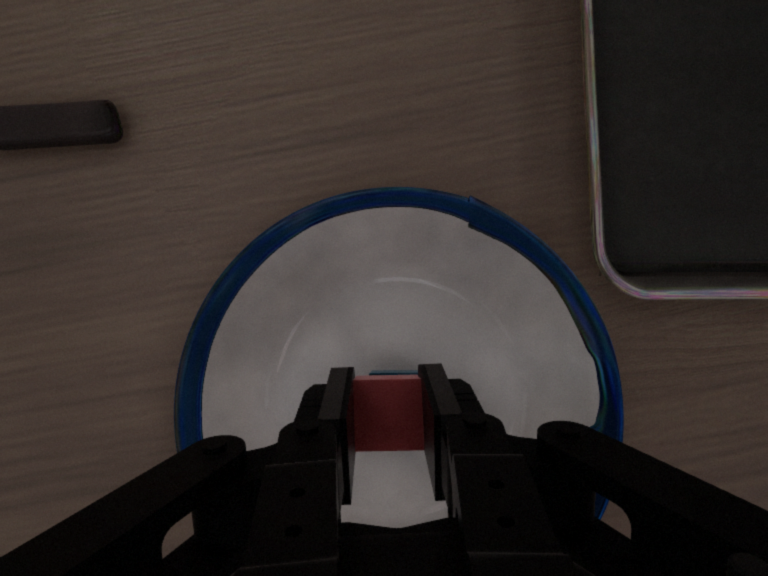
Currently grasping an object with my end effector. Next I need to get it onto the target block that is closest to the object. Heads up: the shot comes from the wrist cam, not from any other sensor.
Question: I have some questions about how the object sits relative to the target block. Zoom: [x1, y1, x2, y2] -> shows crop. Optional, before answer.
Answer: [280, 320, 440, 480]
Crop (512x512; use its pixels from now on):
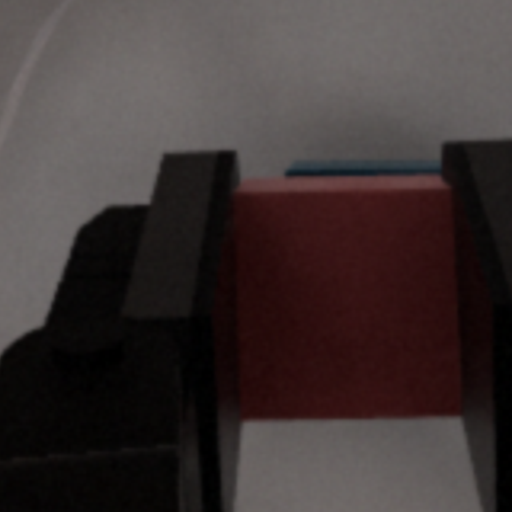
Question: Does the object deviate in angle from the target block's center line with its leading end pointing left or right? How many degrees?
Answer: left, 1 degree
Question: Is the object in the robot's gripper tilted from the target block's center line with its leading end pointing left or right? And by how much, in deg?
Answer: left, 1 degree
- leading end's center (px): (344, 276)
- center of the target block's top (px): (379, 265)
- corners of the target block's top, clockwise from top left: (283, 168), (474, 167), (477, 364), (283, 364)
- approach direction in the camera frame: [0.01, 0.11, 0.99]
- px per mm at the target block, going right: 9.4
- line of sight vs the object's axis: 7 degrees
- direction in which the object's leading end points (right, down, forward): [0.00, 0.11, 0.99]
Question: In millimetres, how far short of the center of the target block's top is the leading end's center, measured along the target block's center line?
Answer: Can't tell exactly from nearly end-on: about 4 to 23 mm. A look from the side would settle it.
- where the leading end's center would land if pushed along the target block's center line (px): (344, 265)
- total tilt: 1 degree
